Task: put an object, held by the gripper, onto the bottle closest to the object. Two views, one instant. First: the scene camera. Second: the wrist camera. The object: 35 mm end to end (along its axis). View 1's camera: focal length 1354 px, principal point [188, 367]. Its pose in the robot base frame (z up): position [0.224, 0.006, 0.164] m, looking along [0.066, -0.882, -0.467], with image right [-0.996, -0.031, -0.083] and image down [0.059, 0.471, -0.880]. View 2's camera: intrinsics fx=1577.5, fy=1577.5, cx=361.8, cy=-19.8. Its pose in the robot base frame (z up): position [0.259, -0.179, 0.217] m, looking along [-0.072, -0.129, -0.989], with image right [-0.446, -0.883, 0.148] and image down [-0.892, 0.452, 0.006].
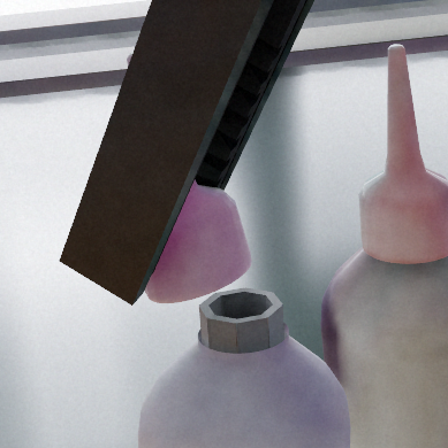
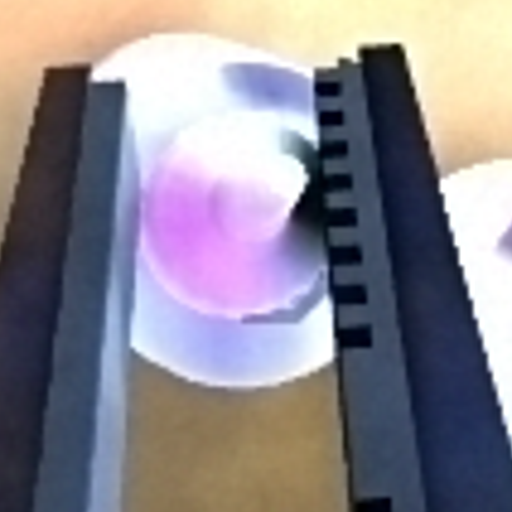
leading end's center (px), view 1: [200, 282]
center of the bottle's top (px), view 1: [240, 304]
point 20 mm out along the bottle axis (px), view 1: [231, 180]
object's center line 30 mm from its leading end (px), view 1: [142, 87]
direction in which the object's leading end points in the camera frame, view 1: [0.28, 0.90, 0.33]
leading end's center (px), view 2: [231, 220]
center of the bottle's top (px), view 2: [273, 258]
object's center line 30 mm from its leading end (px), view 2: [270, 183]
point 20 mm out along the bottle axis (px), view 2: [296, 304]
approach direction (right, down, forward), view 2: [-0.15, -0.01, 0.99]
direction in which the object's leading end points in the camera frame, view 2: [-0.17, 0.23, 0.96]
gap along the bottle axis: 4.9 mm
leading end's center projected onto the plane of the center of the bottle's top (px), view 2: [227, 211]
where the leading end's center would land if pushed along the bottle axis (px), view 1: [202, 311]
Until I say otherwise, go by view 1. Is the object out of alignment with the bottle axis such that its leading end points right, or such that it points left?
right
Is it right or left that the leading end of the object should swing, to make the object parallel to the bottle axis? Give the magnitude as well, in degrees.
left, 11°
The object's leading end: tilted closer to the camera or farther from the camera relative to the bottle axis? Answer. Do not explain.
closer
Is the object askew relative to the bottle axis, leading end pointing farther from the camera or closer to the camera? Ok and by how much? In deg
closer, 8°
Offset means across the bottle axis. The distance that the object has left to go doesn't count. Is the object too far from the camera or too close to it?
Too close to the camera, by 1.5 mm.
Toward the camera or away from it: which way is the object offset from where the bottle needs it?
Toward
